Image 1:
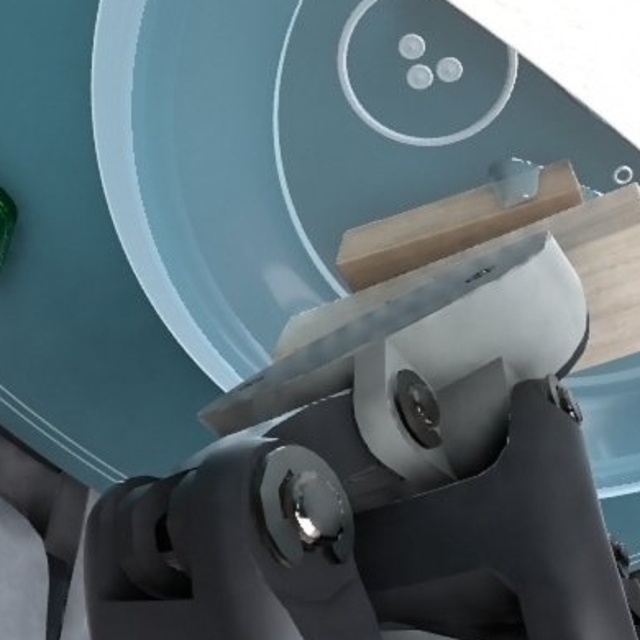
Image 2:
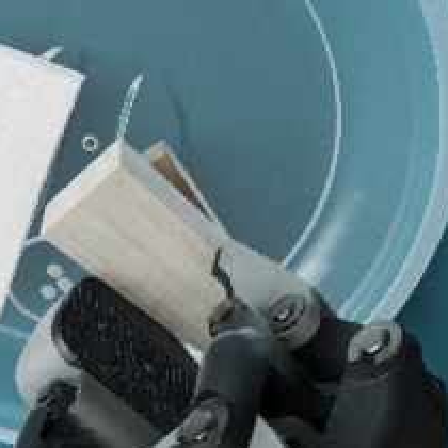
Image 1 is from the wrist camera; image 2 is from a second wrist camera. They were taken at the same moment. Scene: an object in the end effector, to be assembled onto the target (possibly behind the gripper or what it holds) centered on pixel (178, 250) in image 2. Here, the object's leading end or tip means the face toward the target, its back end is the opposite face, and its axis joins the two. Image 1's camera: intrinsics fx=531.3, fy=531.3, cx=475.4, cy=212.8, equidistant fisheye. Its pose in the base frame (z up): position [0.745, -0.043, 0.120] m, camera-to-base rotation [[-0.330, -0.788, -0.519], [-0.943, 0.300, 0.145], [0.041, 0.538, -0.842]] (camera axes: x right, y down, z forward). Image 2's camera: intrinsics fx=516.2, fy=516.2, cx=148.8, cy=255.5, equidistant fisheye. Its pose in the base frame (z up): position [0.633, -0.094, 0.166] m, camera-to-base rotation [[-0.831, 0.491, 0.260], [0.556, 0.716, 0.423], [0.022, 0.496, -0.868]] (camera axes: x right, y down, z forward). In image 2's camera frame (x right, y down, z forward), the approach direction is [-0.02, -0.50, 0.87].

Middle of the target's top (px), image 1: [473, 275]
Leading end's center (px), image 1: [470, 307]
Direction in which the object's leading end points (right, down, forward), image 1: [0.11, -0.52, 0.85]
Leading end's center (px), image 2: [189, 263]
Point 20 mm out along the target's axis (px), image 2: [183, 283]
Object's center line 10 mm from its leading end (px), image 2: [193, 285]
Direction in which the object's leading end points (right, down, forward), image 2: [-0.04, -0.62, 0.78]
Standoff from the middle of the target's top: 8 mm
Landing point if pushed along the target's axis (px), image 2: [187, 250]
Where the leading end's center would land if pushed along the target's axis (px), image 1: [469, 284]
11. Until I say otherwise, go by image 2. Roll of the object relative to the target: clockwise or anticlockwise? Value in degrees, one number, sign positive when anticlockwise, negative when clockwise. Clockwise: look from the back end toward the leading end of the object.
+10
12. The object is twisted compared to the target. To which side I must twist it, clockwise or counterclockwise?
Clockwise
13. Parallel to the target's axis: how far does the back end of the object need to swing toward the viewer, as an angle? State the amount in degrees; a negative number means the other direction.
+9
